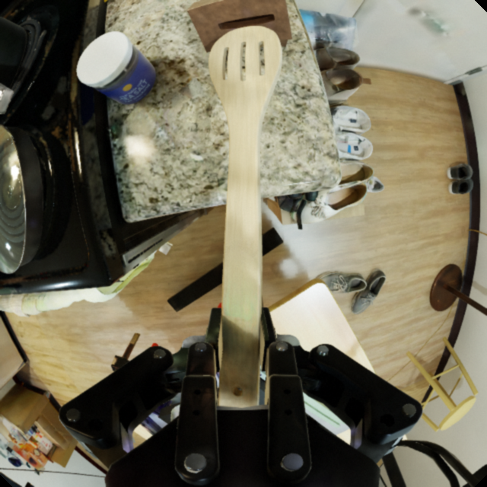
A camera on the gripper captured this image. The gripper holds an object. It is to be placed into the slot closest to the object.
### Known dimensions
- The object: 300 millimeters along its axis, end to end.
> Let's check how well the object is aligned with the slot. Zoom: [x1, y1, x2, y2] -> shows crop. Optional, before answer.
[130, 0, 390, 260]
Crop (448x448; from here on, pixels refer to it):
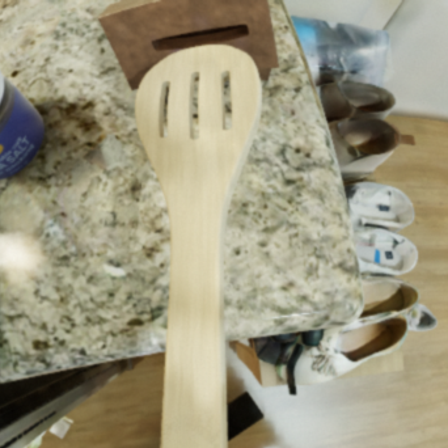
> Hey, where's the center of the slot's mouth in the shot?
(200, 38)
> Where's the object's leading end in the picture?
(199, 49)
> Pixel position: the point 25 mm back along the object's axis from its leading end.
(198, 75)
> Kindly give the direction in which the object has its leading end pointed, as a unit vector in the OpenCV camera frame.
[0.02, -1.00, 0.04]
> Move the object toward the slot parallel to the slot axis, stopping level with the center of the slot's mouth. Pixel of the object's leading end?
(204, 31)
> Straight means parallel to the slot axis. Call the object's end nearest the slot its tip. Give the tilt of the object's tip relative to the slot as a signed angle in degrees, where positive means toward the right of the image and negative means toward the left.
-6.7°
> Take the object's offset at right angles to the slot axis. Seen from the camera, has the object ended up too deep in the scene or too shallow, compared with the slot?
Too shallow
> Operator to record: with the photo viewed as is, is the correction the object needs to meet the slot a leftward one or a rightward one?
Leftward
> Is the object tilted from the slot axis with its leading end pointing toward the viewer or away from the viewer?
Toward
